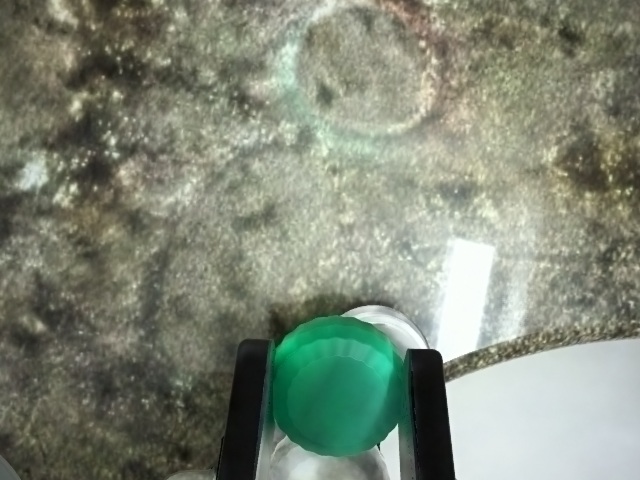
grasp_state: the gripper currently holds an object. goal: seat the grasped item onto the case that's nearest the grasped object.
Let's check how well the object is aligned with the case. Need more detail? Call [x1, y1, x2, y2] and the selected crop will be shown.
[170, 140, 510, 480]
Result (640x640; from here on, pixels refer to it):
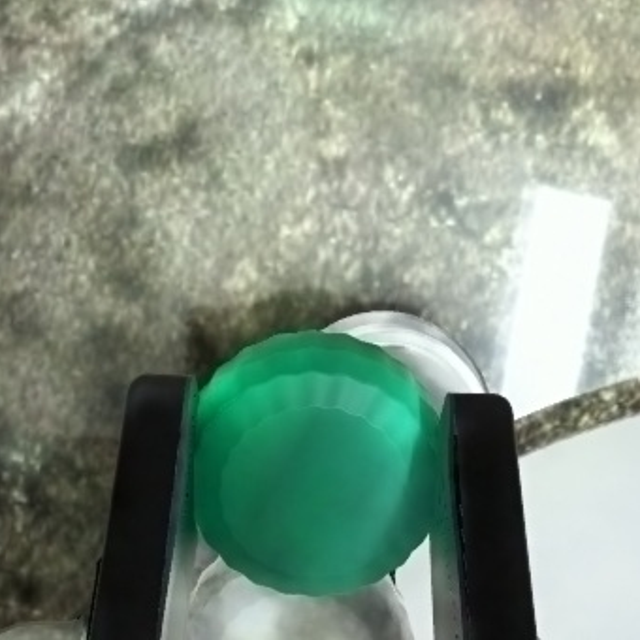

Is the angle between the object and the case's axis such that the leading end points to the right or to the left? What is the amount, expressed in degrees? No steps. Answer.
0 degrees

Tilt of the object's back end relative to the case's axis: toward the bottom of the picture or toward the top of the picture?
Down

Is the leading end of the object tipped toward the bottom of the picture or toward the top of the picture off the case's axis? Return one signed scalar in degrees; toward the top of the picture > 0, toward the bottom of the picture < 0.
14

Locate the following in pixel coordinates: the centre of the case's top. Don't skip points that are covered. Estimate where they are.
(389,433)

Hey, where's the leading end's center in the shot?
(313,450)

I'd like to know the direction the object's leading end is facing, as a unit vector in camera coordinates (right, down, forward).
[0.01, -0.24, 0.97]

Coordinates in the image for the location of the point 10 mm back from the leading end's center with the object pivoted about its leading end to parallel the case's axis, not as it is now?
(315,472)

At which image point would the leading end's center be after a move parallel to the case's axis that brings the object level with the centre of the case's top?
(311,435)

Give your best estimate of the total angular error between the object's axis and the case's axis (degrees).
14 degrees
